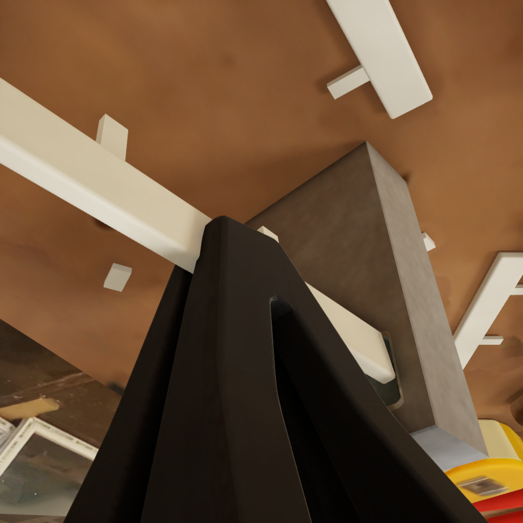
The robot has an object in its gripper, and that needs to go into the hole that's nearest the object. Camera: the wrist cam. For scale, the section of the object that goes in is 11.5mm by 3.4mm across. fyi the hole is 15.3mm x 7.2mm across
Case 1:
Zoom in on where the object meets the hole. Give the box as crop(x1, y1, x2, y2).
crop(290, 240, 460, 410)
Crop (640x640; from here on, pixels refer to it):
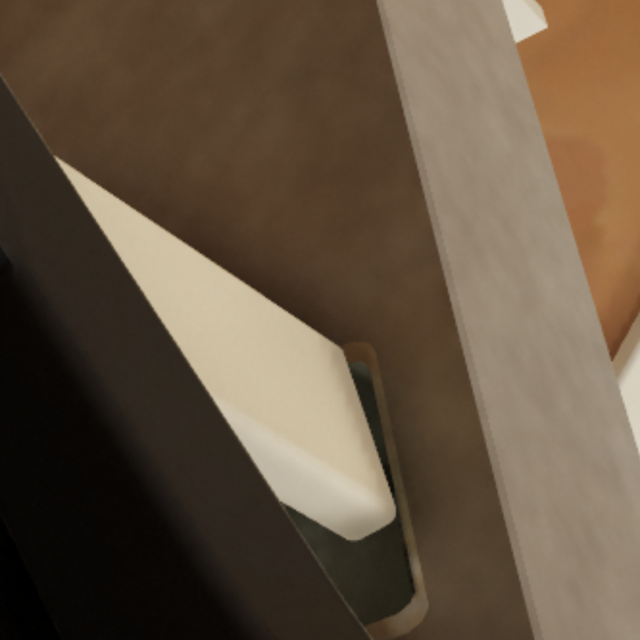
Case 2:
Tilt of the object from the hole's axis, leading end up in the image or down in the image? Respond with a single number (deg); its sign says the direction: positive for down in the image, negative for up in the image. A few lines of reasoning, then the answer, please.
Leading end at [349, 444]
10 mm back along its center line: [242, 377]
If it were straight, that would be at [244, 374]
The difference has a component of 3.9 px down in the image
At about 19.3 px/mm, that's 3.9 / 19.3 = 0.2 mm
Its rear end leans asin(0.2 / 10) = 1° that way, so its leading end points up in the image
Answer: -1
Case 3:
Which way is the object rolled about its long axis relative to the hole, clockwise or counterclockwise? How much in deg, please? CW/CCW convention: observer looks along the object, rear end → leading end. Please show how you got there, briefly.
Across its leading end, its midline runs from [324, 459] to [375, 429]
Matched to the hole, that would run from [323, 456] to [376, 432]
So it's rolled about 6° counterclockwise
Answer: Counterclockwise, 6°
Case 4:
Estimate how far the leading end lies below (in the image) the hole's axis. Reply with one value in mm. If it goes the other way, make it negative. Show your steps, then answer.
Leading end at [349, 444], hole at [335, 497]
Gap along the axis ≈ 1.0 mm
Pushed straight in, it lands at [359, 451]
Its miss has a component of 51.7 px up in the image
Scale that way ≈ 18.27 px/mm
Offset = 51.7 / 18.27 = 2.8 mm
Answer: -2.8
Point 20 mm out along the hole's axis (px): [111, 354]
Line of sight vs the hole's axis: 39°
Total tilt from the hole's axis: 1°
